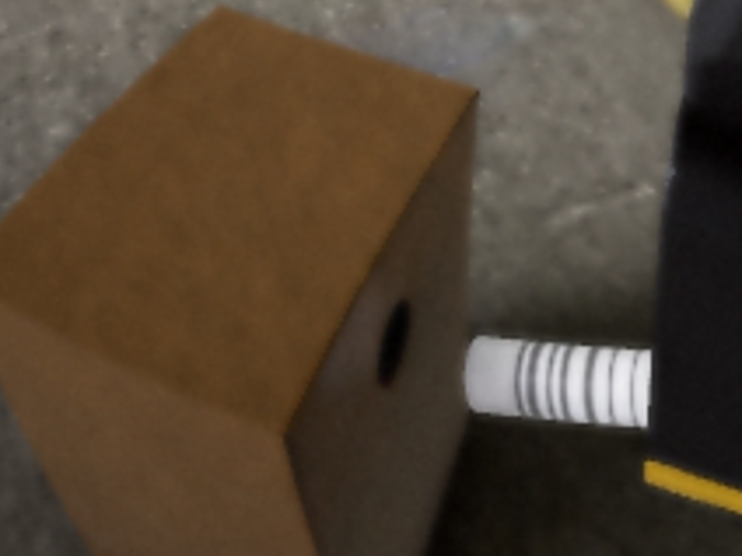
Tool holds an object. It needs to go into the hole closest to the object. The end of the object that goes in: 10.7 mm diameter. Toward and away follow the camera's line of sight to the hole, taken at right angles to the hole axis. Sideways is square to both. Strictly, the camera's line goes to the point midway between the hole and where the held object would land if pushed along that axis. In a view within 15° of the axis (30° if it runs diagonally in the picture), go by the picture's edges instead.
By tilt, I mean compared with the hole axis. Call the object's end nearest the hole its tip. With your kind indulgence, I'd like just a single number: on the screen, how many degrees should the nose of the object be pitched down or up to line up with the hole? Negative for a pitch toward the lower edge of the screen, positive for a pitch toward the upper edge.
+10°

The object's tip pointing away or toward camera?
away

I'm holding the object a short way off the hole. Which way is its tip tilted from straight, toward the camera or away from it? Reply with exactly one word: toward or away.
away
